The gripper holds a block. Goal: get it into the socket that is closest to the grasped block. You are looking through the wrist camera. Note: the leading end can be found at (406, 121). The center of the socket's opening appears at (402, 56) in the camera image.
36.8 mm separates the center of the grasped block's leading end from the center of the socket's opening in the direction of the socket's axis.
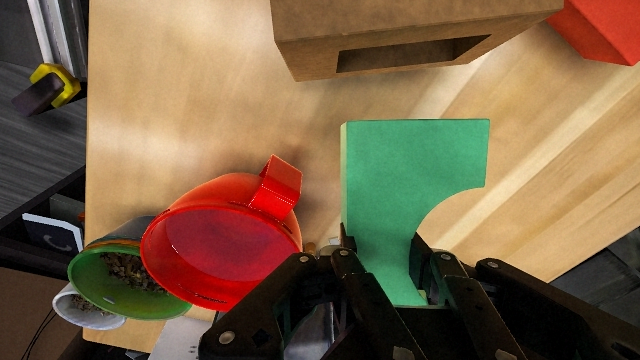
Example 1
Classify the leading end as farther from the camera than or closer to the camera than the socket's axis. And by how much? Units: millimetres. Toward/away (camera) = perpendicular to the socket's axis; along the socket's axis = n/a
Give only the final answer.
closer, 1.8 mm
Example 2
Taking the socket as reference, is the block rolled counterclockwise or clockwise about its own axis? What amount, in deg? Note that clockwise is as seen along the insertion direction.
clockwise, 2 degrees
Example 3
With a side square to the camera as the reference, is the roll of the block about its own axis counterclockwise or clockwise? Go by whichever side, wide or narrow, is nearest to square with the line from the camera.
clockwise
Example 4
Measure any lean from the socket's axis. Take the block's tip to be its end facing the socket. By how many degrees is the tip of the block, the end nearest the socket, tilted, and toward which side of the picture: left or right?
5° to the right
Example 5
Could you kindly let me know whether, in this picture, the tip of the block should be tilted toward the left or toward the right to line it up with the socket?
The tip should be tilted toward the left.
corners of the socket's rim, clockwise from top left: (338, 50), (493, 33), (452, 60), (336, 73)
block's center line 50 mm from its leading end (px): (403, 203)
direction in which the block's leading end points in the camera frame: [-0.02, -0.99, -0.15]
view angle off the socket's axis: 74 degrees
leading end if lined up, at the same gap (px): (406, 121)
